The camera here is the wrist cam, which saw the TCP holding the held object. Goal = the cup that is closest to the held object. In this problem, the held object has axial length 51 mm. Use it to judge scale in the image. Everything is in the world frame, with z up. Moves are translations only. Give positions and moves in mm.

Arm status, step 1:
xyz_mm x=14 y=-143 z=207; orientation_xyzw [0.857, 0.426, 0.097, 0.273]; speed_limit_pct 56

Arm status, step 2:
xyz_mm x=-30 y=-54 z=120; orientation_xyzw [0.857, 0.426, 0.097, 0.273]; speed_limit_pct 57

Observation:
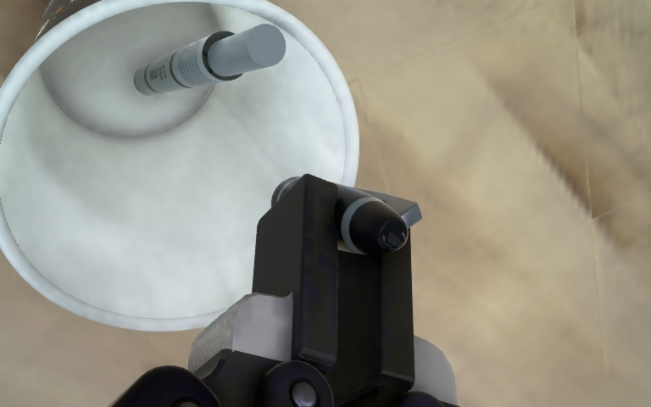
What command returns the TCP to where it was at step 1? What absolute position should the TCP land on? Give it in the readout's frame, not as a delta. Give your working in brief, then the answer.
Now at x=-30 y=-54 z=120
Move by x=44 y=-89 z=87
x: -30 + 44 = 14
y: -54 - 89 = -143
z: 120 + 87 = 207
Final answer: x=14 y=-143 z=207
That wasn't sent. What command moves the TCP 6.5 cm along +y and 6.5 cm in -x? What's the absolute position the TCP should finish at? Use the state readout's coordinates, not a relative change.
x=-95 y=11 z=120
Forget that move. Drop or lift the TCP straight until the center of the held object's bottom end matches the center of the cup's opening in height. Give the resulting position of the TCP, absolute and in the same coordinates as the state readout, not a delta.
x=-30 y=-54 z=108
